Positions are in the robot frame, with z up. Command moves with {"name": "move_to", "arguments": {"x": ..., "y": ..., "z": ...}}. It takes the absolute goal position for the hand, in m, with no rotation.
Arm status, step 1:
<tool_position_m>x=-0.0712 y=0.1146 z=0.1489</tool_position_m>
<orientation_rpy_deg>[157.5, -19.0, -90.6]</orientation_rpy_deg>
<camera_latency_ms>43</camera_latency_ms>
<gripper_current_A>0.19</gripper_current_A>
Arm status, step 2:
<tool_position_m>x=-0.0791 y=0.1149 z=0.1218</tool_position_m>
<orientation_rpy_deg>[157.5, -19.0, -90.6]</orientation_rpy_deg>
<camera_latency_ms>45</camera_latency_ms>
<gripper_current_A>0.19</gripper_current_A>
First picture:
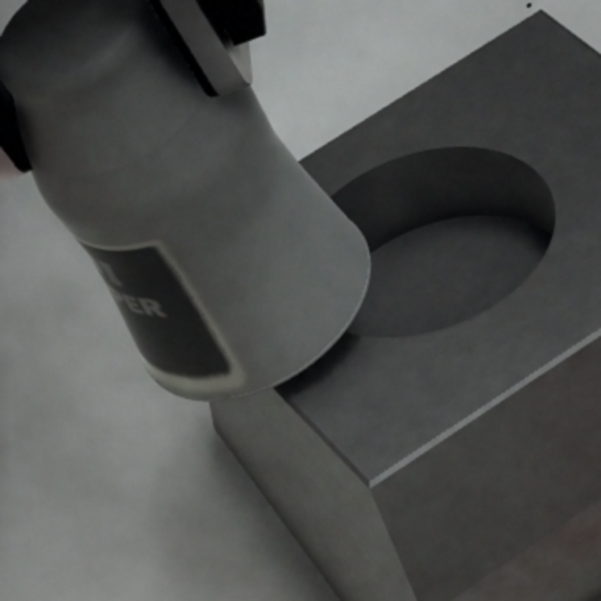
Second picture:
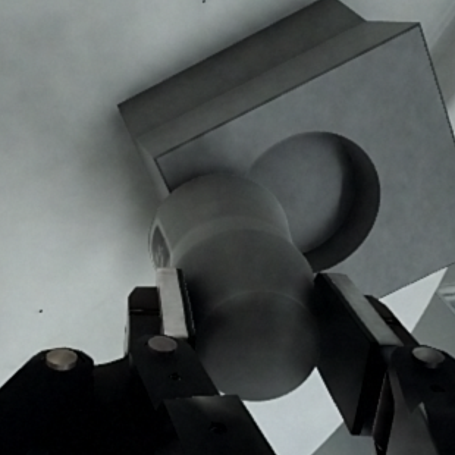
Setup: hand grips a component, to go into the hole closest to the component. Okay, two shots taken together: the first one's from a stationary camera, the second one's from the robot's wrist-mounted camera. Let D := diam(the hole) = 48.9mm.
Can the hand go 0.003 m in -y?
{"name": "move_to", "arguments": {"x": -0.0791, "y": 0.1119, "z": 0.1218}}
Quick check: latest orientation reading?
[157.5, -19.0, -90.6]
